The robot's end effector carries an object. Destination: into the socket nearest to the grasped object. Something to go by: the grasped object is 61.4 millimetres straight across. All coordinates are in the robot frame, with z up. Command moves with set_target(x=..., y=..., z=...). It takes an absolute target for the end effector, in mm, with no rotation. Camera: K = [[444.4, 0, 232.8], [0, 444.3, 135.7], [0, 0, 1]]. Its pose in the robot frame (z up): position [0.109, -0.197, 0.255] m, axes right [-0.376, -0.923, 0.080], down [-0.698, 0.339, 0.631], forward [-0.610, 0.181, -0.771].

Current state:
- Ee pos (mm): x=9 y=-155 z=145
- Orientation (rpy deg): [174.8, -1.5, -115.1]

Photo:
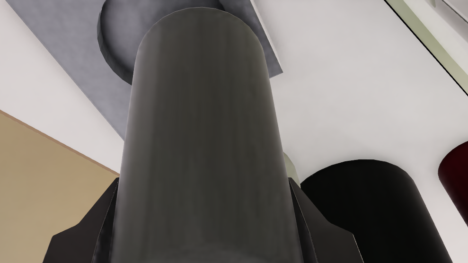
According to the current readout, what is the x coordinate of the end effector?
9
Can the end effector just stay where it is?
set_target(x=9, y=-155, z=145)
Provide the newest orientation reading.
[174.8, -1.5, -115.1]
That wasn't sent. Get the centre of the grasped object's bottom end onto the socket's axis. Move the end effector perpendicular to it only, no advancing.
set_target(x=21, y=-142, z=145)
